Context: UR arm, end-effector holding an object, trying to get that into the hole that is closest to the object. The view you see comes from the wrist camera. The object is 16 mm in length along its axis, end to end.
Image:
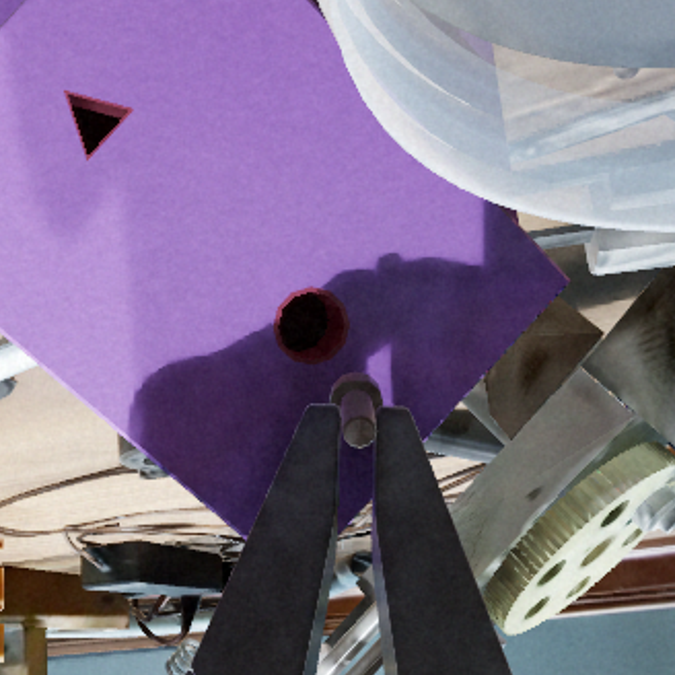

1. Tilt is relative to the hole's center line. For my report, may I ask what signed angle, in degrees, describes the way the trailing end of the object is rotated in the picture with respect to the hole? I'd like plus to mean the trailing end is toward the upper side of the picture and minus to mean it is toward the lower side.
-6°
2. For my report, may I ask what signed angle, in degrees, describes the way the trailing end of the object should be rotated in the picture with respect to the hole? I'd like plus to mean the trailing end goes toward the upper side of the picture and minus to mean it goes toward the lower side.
+6°
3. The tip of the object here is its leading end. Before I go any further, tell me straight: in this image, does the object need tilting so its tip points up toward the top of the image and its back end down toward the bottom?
No
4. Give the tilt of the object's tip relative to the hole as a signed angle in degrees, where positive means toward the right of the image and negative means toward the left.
+13°
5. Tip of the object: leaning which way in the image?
Right
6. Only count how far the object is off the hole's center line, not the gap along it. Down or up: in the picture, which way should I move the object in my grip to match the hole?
up
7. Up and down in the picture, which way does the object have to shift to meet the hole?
Up
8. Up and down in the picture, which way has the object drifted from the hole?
Down
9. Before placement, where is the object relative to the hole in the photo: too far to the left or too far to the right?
It's too far to the right.
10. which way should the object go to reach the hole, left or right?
left
